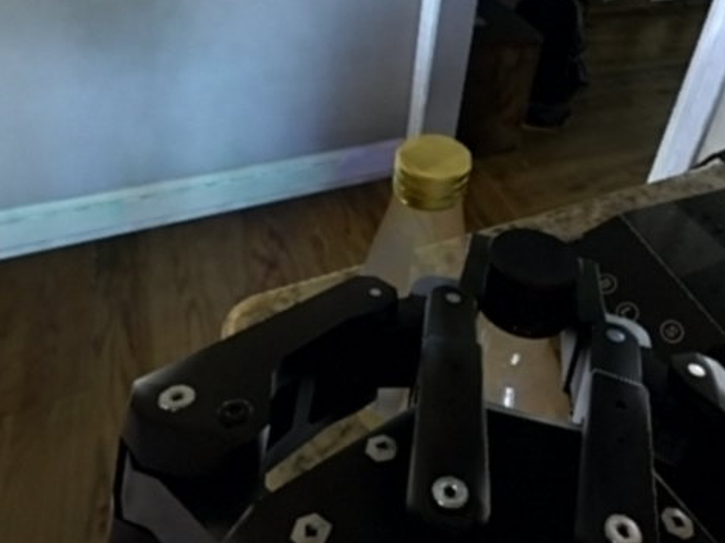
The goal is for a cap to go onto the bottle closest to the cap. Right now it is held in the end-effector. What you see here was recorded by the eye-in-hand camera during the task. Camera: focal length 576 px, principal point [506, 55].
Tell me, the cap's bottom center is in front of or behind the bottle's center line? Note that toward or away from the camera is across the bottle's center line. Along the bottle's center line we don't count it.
In front

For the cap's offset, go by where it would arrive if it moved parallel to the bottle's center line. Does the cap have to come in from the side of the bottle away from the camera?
No

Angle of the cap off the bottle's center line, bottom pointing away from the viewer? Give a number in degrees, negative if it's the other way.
-11.5

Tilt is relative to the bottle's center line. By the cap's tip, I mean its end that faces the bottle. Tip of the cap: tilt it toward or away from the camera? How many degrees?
Away, 11.5°
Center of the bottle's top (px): [517, 303]
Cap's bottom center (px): [523, 304]
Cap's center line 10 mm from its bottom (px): [530, 276]
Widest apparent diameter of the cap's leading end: 97 px
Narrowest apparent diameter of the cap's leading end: 62 px
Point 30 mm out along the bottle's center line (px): [536, 234]
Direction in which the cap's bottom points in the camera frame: [-0.20, 0.95, 0.25]
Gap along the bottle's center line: 5 mm
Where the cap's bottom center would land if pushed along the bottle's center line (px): [520, 314]
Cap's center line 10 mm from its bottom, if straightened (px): [529, 281]
